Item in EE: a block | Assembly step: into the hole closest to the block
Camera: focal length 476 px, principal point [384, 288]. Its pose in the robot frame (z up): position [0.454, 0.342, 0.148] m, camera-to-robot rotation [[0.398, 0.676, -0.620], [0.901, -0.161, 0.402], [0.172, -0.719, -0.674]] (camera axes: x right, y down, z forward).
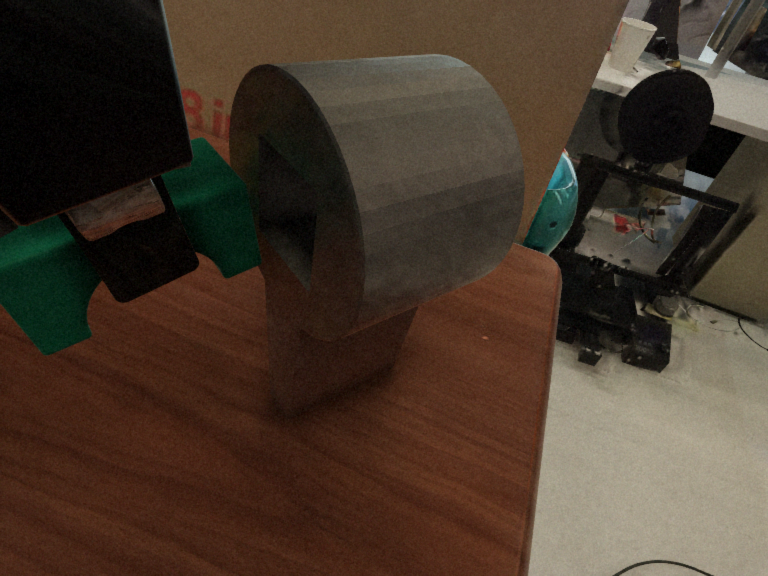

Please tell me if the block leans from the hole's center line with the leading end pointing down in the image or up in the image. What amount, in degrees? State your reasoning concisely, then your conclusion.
Leading end at [234, 201]
50 mm back along its center line: [48, 267]
If it were straight, that would be at [36, 244]
The difference has a component of 25.9 px down in the image
At about 4.19 px/mm, that's 25.9 / 4.19 = 6.2 mm
Its rear end leans asin(6.2 / 50) = 7° that way, so its leading end points up in the image
So: 7 degrees up

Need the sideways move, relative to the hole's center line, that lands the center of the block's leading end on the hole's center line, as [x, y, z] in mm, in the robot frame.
[18.4, 4.1, 6.1]

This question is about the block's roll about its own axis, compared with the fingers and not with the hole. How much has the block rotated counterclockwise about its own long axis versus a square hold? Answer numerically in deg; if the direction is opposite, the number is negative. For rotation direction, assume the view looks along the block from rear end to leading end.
1

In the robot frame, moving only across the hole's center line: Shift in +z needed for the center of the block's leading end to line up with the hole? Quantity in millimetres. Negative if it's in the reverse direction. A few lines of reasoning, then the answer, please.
Move down in the image ≈ 6.6 mm, along [0.59, 0.13, -0.79]
Move away from the camera ≈ -18.6 mm, along [-0.77, -0.17, -0.61]
z: 6.6 × -0.79 + -18.6 × -0.61 = 6.1 mm
So: 6.1

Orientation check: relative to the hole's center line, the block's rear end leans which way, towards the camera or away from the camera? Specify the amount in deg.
5 degrees away

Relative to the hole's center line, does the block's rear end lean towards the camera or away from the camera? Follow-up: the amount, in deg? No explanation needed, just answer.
5 degrees away

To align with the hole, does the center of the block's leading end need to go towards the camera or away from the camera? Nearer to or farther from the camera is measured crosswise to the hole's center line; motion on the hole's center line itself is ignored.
Towards

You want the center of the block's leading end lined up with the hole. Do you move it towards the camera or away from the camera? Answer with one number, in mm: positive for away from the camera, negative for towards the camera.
-18.6

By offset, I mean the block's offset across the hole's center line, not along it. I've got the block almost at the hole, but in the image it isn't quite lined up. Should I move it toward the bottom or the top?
bottom

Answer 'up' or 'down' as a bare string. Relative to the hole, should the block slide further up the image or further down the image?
down

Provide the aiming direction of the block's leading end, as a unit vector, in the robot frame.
[-0.23, 0.96, 0.15]

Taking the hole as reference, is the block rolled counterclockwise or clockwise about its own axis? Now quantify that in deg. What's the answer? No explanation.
1 degree counterclockwise

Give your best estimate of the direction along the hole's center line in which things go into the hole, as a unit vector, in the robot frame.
[-0.22, 0.98, 0.00]

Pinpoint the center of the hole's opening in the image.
[284, 214]

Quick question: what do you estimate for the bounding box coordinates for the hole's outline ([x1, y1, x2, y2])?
[258, 131, 318, 293]

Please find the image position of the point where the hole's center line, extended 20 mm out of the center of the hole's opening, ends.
[213, 231]

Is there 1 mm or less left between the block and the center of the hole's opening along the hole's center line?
No

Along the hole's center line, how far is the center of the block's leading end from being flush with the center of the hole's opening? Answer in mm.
6.4 mm

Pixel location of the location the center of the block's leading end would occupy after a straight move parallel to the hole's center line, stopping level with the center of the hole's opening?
[254, 197]
